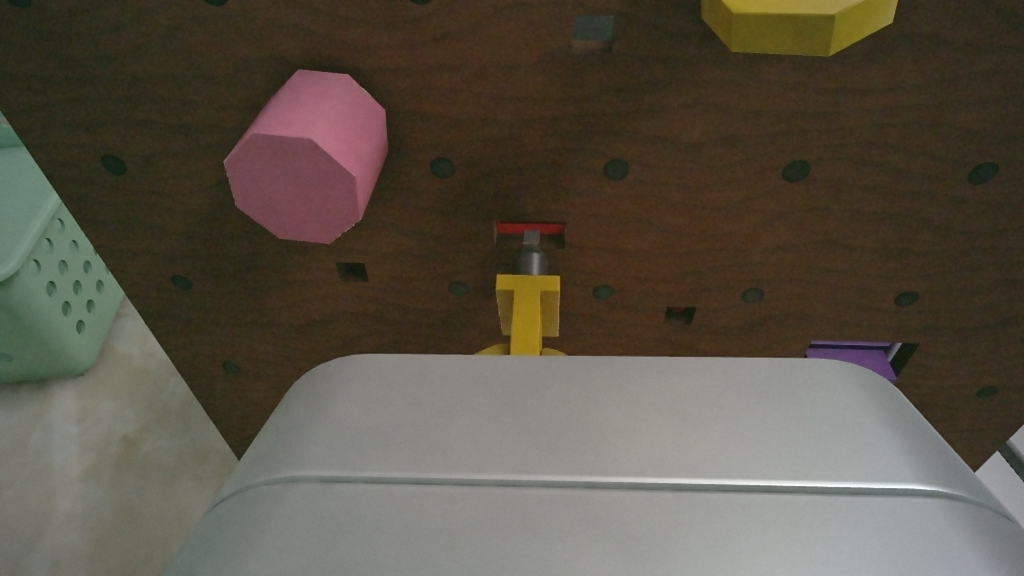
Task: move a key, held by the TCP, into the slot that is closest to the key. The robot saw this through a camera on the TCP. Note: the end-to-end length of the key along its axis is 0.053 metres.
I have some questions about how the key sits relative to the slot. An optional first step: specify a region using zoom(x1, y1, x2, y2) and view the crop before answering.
zoom(420, 160, 660, 400)
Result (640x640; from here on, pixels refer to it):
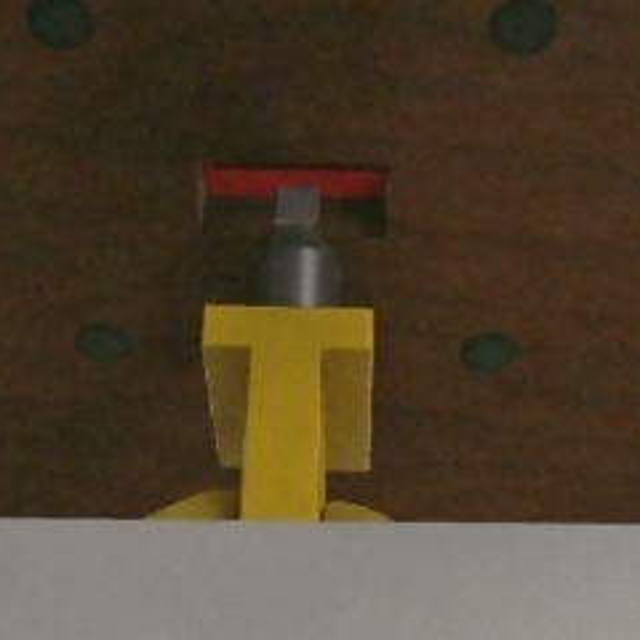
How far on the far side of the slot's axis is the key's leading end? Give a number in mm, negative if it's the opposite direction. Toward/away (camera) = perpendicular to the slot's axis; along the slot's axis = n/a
0
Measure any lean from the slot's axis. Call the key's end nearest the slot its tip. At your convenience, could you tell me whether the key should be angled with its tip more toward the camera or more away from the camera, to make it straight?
Away
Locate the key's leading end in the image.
[298, 233]
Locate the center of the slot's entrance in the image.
[292, 199]
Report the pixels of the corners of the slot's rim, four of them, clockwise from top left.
[194, 162], [389, 165], [386, 236], [199, 232]
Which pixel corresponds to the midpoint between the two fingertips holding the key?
[282, 541]
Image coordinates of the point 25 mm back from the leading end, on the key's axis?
[287, 478]
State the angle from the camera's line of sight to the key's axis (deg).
57°
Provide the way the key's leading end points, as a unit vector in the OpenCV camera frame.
[0.06, -0.87, 0.48]
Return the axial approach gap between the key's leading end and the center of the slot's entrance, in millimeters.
4 mm
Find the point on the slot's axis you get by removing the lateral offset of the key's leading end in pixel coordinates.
[290, 229]
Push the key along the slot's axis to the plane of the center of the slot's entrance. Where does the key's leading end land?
[300, 203]
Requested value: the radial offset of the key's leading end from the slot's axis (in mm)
1 mm
